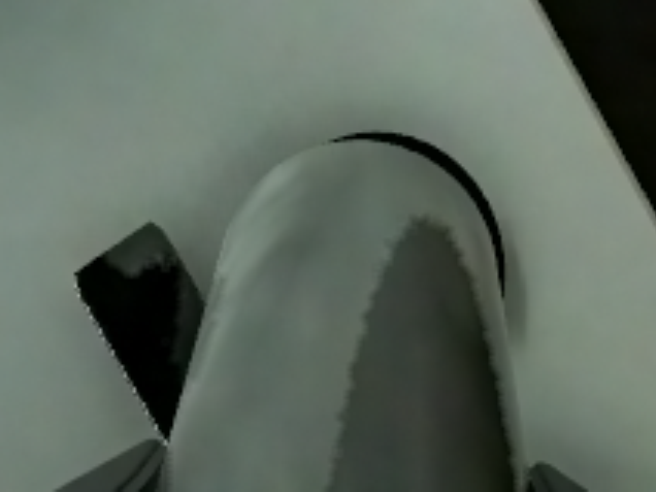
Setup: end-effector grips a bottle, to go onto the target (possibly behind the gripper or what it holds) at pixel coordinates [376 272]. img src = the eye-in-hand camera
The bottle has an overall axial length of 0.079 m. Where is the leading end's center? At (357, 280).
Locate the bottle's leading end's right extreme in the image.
(496, 289)
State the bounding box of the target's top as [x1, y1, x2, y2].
[245, 133, 503, 418]
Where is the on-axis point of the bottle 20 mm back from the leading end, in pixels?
(353, 361)
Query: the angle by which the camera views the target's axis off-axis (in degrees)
12 degrees
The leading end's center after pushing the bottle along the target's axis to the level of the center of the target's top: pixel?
(338, 272)
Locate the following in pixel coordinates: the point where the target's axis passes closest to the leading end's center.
(398, 280)
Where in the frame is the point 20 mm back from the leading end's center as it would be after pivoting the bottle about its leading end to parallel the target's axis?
(392, 295)
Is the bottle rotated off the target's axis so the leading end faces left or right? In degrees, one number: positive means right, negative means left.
+11
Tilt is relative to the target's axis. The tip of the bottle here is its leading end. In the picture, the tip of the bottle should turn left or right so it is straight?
left
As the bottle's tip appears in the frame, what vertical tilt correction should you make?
Tip tilted down
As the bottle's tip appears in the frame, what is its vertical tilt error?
Tip tilted up
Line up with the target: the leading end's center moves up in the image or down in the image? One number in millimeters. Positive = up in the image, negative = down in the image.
0
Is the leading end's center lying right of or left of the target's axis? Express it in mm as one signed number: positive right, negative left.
-5
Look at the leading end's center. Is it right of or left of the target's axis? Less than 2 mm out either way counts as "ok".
Left
